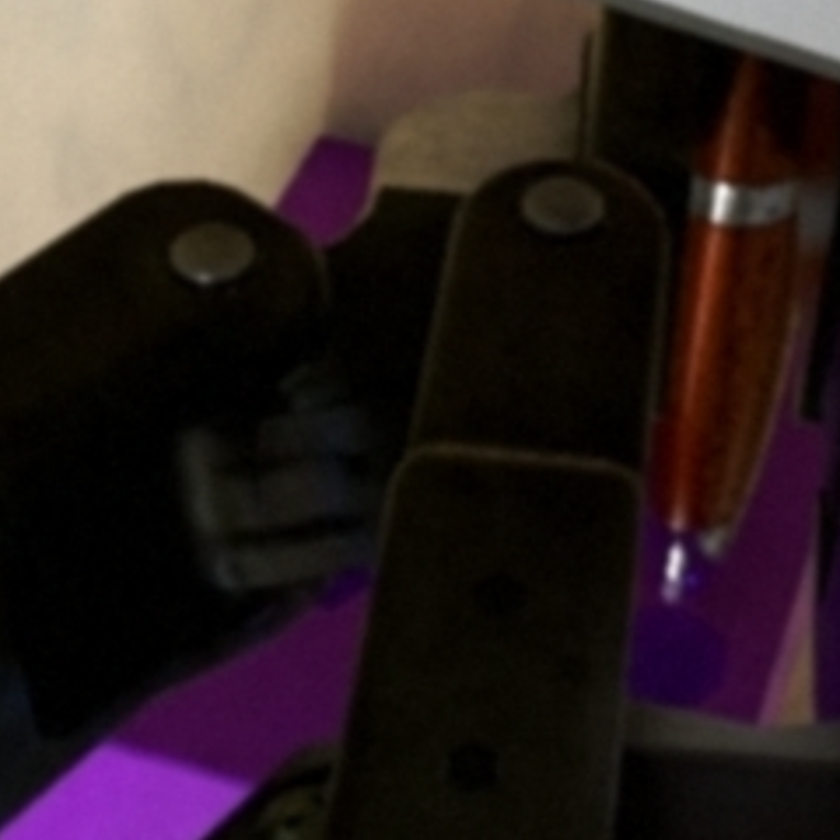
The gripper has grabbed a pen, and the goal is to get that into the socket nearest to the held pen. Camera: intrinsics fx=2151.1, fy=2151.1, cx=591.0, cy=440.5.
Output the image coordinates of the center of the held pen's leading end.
(679, 592)
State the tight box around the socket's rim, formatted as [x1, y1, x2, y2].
[599, 607, 727, 709]
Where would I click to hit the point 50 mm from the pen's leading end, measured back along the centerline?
(736, 203)
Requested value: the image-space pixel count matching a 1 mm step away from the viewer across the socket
8.3
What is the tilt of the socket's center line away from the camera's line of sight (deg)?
37.4°
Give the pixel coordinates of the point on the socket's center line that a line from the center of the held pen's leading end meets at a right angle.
(667, 628)
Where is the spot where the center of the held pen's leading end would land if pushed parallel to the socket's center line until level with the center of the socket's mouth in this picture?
(674, 621)
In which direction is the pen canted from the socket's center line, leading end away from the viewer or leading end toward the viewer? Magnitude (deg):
away, 0.9°
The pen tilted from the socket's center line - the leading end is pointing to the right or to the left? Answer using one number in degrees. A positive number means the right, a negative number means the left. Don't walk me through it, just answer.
-0.1
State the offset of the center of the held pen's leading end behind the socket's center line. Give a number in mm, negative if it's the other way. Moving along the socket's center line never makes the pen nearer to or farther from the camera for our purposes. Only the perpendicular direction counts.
5
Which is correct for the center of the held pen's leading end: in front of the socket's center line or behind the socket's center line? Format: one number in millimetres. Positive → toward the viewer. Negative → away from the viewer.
-5
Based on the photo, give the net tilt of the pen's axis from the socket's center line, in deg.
0.9°
